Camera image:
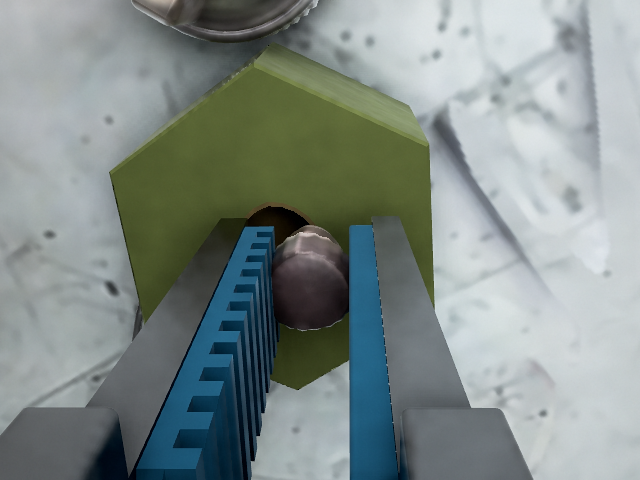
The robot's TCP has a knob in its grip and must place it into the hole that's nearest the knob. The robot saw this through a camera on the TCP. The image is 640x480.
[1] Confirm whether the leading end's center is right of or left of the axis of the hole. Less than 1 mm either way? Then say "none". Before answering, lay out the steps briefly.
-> Leading end at (312, 248), hole at (277, 245)
Gap along the axis ≈ 7.2 mm
Pushed straight in, it lands at (314, 229)
Its miss has a component of 33.6 px right
Scale that way ≈ 6.39 px/mm
Offset = 33.6 / 6.39 = 5.3 mm
=> right
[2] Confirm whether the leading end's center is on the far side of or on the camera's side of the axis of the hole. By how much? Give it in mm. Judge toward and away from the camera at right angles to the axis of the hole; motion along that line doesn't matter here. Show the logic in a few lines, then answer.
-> Leading end at (312, 248), hole at (277, 245)
Gap along the axis ≈ 7.2 mm
Pushed straight in, it lands at (314, 229)
Its miss has a component of 21.0 px towards the camera
Scale that way ≈ 5.89 px/mm
Offset = 21.0 / 5.89 = 3.6 mm
=> camera's side, 3.6 mm
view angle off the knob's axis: 24°
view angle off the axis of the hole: 24°
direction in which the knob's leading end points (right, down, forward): [0.03, -0.39, 0.92]
